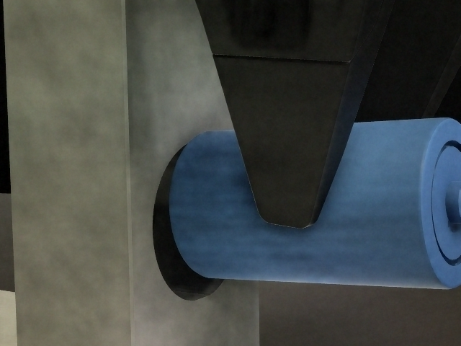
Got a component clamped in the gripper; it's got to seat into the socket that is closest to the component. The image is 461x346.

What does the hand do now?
Swing the component's tail end 3° down in the image, pivoting on its leading end. Move the component 3.8 mm down in the image. Then slide it straight in.
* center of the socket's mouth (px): [200, 220]
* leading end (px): [210, 204]
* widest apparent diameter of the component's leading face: 147 px
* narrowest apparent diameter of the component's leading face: 83 px
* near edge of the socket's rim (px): [152, 217]
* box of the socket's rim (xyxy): [152, 140, 241, 300]
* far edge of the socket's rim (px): [241, 222]
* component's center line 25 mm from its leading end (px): [305, 203]
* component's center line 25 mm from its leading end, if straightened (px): [307, 210]
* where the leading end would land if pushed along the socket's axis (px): [203, 203]
